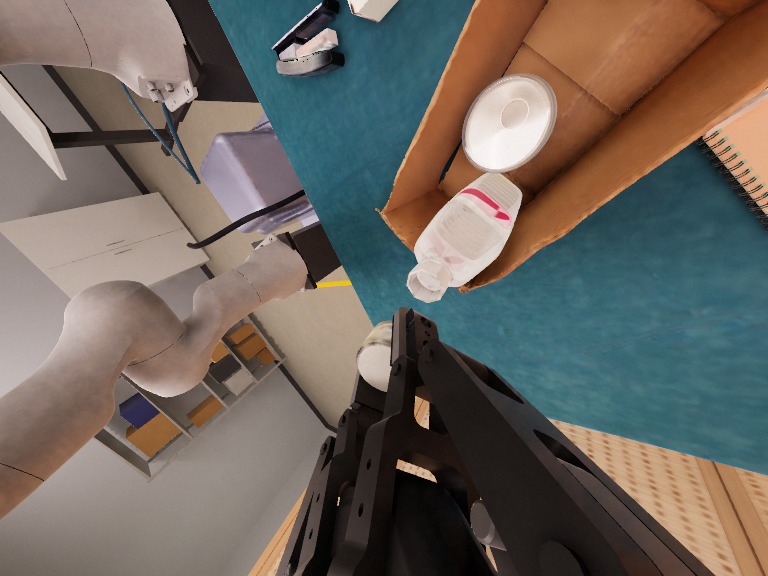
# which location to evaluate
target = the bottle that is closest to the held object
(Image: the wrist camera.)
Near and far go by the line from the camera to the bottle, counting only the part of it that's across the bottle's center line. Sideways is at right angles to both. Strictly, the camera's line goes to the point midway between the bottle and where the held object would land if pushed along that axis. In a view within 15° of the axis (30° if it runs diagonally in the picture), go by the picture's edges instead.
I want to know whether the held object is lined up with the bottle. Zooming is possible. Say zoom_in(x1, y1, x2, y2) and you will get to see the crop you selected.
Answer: zoom_in(340, 260, 520, 440)
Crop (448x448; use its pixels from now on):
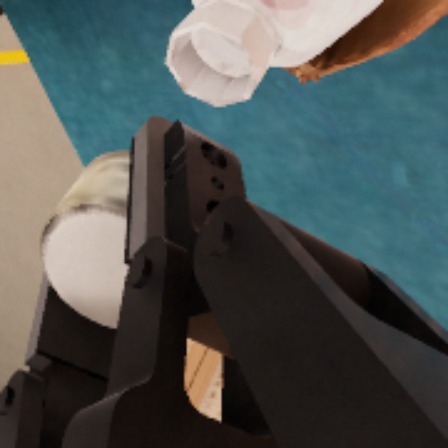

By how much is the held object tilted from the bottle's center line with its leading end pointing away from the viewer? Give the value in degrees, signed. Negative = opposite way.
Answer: 18

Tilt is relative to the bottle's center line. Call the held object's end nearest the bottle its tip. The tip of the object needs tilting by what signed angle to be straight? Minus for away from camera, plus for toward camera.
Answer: +18°

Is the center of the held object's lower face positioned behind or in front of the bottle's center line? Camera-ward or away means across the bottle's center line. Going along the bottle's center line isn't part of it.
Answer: Behind

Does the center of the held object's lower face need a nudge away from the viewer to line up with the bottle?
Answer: No

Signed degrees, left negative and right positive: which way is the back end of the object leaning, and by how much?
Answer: +3°

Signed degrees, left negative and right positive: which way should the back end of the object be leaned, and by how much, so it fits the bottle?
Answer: -3°
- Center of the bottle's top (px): (209, 66)
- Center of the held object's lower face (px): (138, 211)
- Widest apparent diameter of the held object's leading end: 140 px
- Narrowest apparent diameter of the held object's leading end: 110 px
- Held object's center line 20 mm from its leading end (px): (108, 266)
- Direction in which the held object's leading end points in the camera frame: [0.35, -0.34, 0.87]
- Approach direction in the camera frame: [0.52, -0.52, 0.68]
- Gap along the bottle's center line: 39.2 mm
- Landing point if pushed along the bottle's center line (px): (205, 115)
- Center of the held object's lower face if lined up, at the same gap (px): (137, 159)
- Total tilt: 18°
